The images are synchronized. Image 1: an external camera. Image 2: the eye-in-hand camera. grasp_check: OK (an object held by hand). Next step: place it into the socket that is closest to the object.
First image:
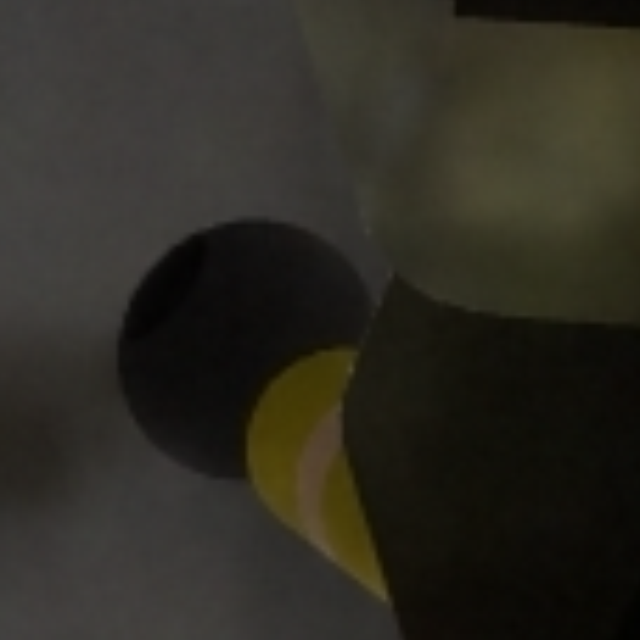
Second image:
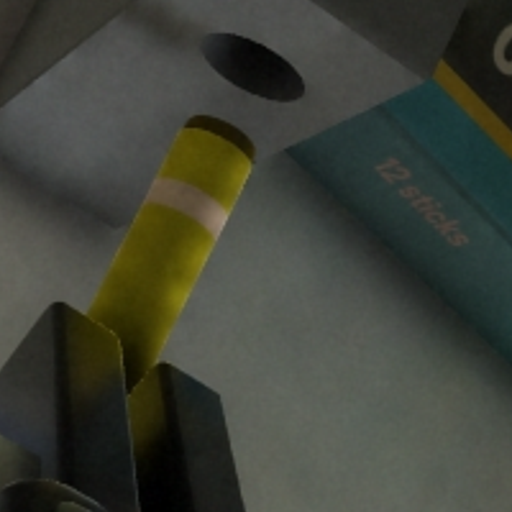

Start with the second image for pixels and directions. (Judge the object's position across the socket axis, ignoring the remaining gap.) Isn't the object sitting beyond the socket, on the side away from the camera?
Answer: Yes
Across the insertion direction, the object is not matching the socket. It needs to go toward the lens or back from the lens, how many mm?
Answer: Toward the lens, 1.8 mm.
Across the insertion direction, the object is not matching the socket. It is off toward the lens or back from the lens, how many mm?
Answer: Back from the lens, 1.8 mm.
